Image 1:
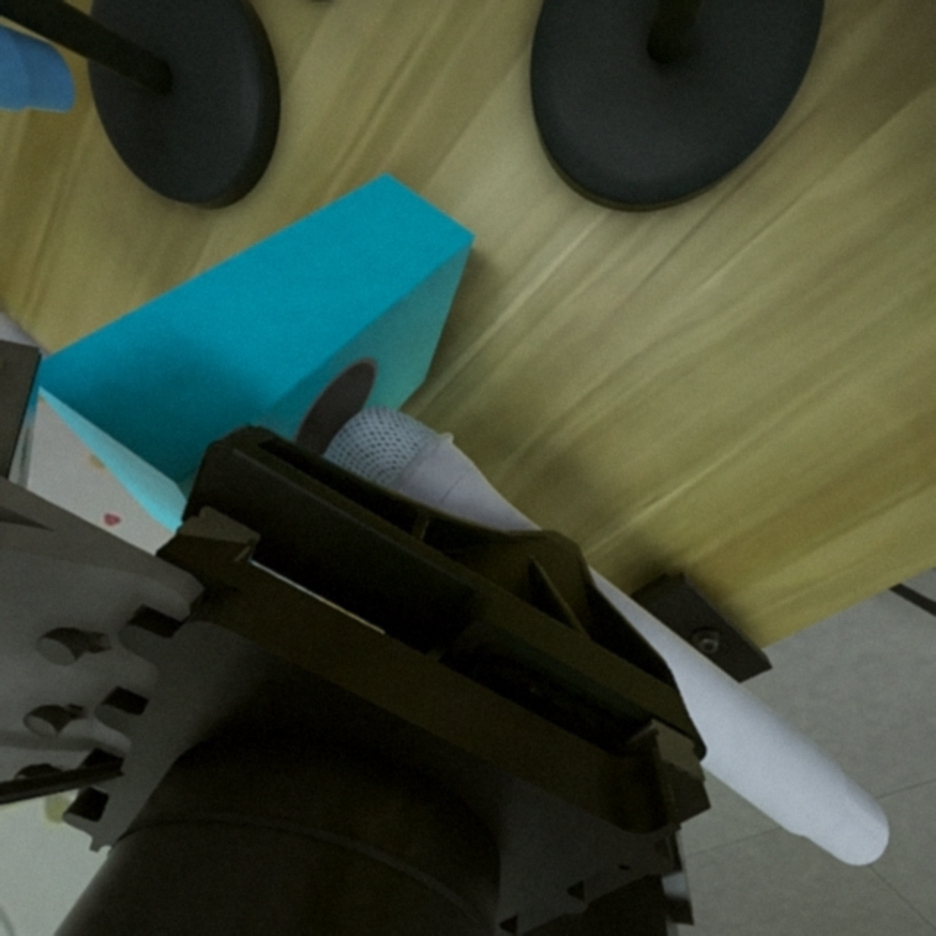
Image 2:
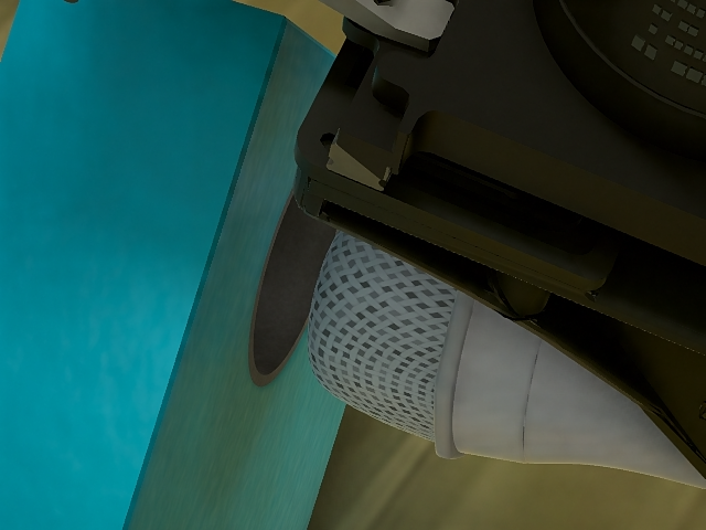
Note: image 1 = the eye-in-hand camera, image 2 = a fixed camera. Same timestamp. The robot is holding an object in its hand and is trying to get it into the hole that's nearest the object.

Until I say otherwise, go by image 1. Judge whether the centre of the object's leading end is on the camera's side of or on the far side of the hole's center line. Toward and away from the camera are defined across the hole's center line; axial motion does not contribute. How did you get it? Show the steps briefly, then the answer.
Image 1: leading end at [347, 437], hole at [336, 414]
Image 2: leading end at [330, 290], hole at [300, 260]
Let g be the gap along the axis, d the offset away from image 1's camera, and s the offset downward in image 1
s ≈ 5.0 mm
In image 1 it looks 8.6 mm out along the axis: 0.95 g + 0.31 d = 8.6
In image 2 it looks 3.9 mm across the axis (down is positive): 0.89 d + 0.46 s = 3.9
Solving: g = 8.5 mm, d = 1.8 mm
Final answer: Far side

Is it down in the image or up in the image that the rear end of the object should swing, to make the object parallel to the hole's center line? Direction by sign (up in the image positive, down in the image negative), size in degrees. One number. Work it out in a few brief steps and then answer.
Leading end at [347, 437]
50 mm back along its center line: [447, 514]
If it were straight, that would be at [450, 510]
The difference has a component of 4.8 px down in the image
At about 2.57 px/mm, that's 4.8 / 2.57 = 1.9 mm
Its rear end leans asin(1.9 / 50) = 2° that way, so its leading end points up in the image
Final answer: +2

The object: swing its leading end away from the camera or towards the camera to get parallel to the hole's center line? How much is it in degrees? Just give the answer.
Towards, 4°

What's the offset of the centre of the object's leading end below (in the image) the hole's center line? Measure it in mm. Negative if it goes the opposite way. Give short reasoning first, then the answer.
Leading end at [347, 437], hole at [336, 414]
Gap along the axis ≈ 8.5 mm
Pushed straight in, it lands at [330, 425]
Its miss has a component of 12.8 px down in the image
Scale that way ≈ 2.54 px/mm
Offset = 12.8 / 2.54 = 5.0 mm
Final answer: +5.0

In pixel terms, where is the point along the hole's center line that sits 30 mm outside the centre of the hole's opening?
[398, 458]

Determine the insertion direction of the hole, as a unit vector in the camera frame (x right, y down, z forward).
[-0.82, -0.58, 0.01]

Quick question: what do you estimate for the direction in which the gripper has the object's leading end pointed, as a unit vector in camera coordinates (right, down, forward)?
[-0.80, -0.60, 0.08]

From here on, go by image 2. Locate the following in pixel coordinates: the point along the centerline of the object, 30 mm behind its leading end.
[475, 329]

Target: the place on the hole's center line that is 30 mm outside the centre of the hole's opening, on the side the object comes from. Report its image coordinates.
[443, 305]

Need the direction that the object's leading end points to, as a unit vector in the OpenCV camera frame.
[-0.93, -0.25, 0.28]

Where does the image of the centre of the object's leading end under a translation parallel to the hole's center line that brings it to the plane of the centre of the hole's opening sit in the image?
[290, 277]
